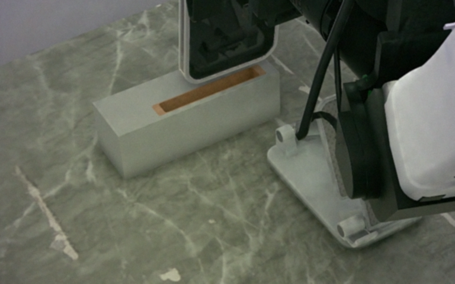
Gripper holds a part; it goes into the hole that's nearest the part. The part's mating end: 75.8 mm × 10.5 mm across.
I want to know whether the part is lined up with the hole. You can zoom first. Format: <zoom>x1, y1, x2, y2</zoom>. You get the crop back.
<zoom>70, 0, 320, 250</zoom>
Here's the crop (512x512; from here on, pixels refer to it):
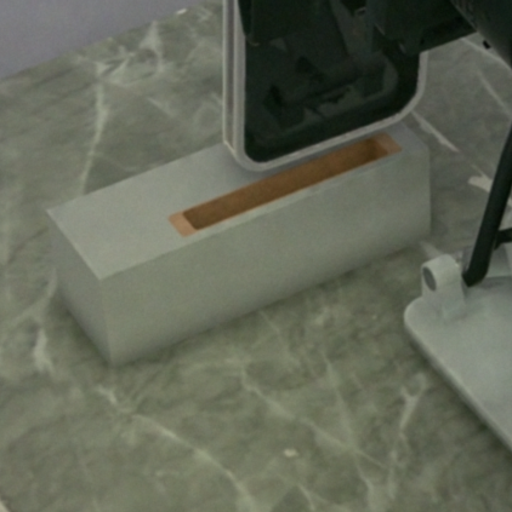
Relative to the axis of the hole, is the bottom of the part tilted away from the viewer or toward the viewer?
away
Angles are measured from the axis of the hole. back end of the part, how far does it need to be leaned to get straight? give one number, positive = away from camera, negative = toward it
+4°
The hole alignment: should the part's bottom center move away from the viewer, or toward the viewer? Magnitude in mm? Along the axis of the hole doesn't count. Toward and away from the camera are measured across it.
toward, 13.2 mm
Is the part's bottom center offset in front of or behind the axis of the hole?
behind
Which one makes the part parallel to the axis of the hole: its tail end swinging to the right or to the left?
left
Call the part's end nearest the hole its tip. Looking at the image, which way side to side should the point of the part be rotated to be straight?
Right
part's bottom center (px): x=323, y=139
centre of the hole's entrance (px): x=286, y=183
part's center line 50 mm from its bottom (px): x=329, y=28
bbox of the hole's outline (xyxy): [180, 137, 389, 231]
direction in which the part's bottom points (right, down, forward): [-0.04, 0.69, 0.72]
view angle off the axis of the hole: 51°
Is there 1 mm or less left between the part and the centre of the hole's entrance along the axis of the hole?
no
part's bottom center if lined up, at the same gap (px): x=285, y=165
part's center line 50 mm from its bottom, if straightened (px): x=317, y=22
